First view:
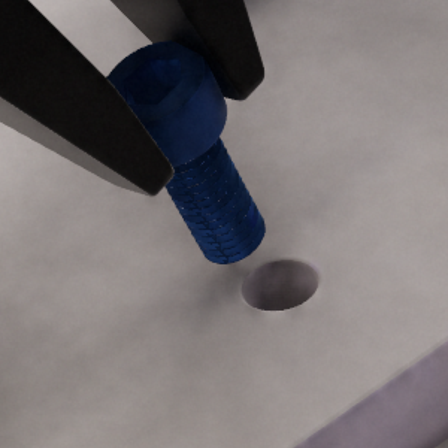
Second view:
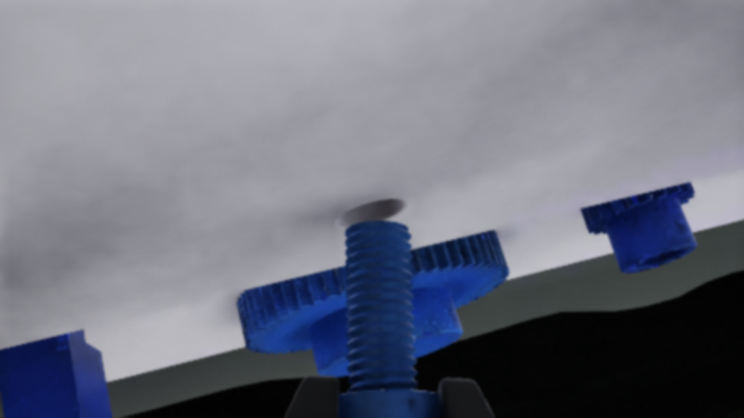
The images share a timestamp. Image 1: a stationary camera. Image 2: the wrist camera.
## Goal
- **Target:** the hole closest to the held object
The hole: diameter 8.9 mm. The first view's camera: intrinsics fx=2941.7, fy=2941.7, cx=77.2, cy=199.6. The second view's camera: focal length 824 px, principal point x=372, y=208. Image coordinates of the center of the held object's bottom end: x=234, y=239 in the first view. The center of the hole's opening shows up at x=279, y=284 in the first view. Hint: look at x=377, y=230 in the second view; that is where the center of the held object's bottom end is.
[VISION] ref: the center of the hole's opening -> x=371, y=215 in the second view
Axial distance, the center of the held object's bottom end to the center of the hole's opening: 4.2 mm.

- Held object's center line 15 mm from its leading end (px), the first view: x=191, y=156
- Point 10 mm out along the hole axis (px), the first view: x=266, y=218
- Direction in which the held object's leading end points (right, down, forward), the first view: [0.37, 0.64, 0.67]
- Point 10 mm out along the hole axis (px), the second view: x=391, y=286
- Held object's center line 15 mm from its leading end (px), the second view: x=382, y=352
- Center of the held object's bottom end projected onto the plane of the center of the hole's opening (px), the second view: x=368, y=199
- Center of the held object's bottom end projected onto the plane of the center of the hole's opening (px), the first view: x=240, y=266
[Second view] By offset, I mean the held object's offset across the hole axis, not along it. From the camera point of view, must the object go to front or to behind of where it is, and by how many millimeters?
To behind, 6 mm
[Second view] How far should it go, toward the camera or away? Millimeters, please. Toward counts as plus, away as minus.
-6 mm
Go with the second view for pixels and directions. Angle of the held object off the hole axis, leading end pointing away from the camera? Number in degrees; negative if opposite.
2.1
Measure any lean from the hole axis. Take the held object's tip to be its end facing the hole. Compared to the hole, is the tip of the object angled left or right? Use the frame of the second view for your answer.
Right.
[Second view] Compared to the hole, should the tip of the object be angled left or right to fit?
Left.
